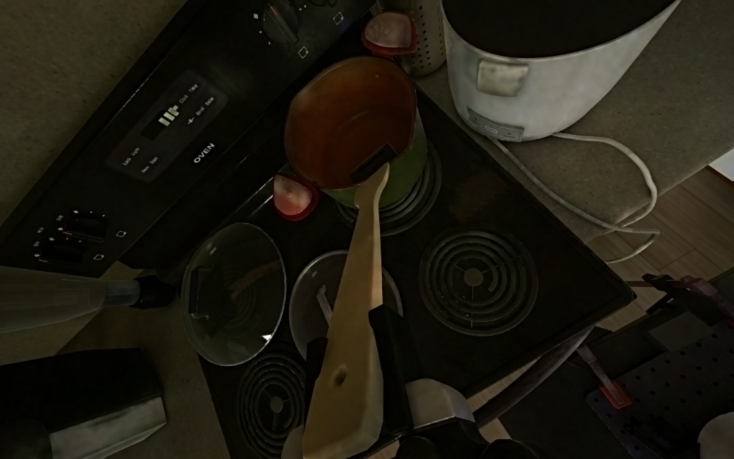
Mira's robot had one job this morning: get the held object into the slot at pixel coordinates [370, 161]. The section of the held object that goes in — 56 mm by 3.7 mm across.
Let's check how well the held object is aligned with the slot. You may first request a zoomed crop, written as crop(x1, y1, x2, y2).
crop(300, 120, 440, 260)
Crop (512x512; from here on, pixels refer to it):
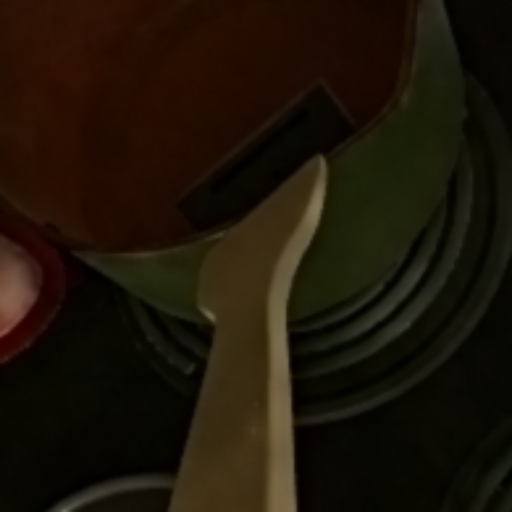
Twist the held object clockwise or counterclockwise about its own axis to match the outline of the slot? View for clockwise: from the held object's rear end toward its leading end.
Clockwise
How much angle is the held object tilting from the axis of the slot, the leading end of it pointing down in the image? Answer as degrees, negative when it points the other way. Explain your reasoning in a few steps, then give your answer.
Leading end at (264, 203)
50 mm back along its center line: (259, 241)
If it were straight, that would be at (256, 238)
The difference has a component of 3.1 px down in the image
At about 3.07 px/mm, that's 3.1 / 3.07 = 1.0 mm
Its rear end leans asin(1.0 / 50) = 1° that way, so its leading end points up in the image
Answer: -1
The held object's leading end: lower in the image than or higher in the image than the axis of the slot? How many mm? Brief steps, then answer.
Leading end at (264, 203), slot at (258, 152)
Gap along the axis ≈ 88.3 mm
Pushed straight in, it lands at (274, 160)
Its miss has a component of 8.3 px down in the image
Scale that way ≈ 2.23 px/mm
Offset = 8.3 / 2.23 = 3.7 mm
Answer: Lower, 3.7 mm
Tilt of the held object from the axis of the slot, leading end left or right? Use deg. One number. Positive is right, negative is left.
-1
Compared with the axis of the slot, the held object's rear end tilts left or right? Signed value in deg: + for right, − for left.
1
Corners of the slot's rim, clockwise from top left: (208, 187), (304, 107), (310, 115), (214, 194)
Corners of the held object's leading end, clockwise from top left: (215, 242), (311, 157), (315, 161), (219, 247)
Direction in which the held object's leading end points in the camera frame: [0.05, -0.44, 0.90]
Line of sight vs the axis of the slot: 10°
